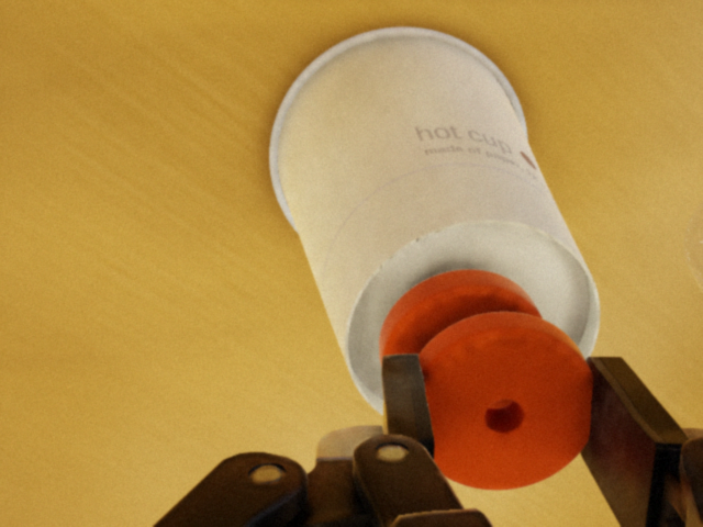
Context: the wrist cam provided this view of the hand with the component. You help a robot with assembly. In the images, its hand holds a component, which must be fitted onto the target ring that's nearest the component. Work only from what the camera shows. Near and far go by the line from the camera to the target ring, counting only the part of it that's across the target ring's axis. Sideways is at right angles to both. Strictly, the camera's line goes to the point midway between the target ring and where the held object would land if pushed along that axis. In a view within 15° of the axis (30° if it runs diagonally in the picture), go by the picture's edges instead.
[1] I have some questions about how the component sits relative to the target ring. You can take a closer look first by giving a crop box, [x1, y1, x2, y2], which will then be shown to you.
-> [300, 187, 640, 527]
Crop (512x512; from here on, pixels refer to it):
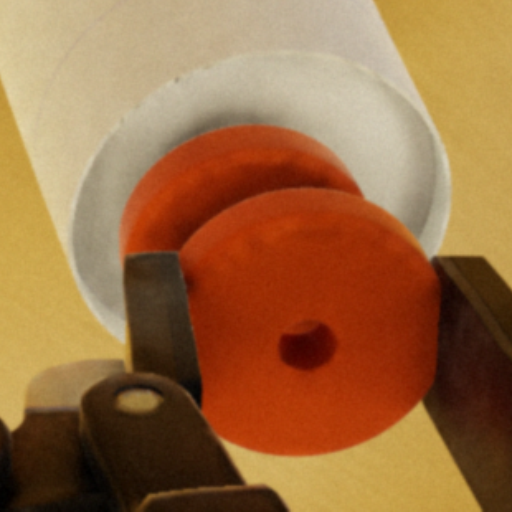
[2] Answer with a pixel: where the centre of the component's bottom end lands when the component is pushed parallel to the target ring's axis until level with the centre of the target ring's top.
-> x=273, y=254
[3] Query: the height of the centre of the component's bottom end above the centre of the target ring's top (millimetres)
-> 11.9 mm
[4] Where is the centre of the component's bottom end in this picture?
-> x=294, y=305
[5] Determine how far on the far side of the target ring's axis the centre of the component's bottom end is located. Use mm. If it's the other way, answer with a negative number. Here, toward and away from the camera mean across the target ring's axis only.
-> -0.5
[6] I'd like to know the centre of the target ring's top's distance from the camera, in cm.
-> 18.5 cm
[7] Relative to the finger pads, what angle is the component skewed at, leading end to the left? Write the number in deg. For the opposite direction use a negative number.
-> 0
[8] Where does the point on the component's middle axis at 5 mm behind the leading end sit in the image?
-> x=301, y=325
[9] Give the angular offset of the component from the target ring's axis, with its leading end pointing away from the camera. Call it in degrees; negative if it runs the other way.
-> 7
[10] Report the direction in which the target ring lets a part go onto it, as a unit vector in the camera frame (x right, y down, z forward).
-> [-0.11, -0.49, 0.87]
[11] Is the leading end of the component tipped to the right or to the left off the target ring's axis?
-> Right
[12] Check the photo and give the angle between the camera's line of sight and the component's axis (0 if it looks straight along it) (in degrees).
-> 34 deg
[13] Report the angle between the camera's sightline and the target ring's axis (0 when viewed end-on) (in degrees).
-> 39 deg
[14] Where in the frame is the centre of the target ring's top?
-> x=253, y=265
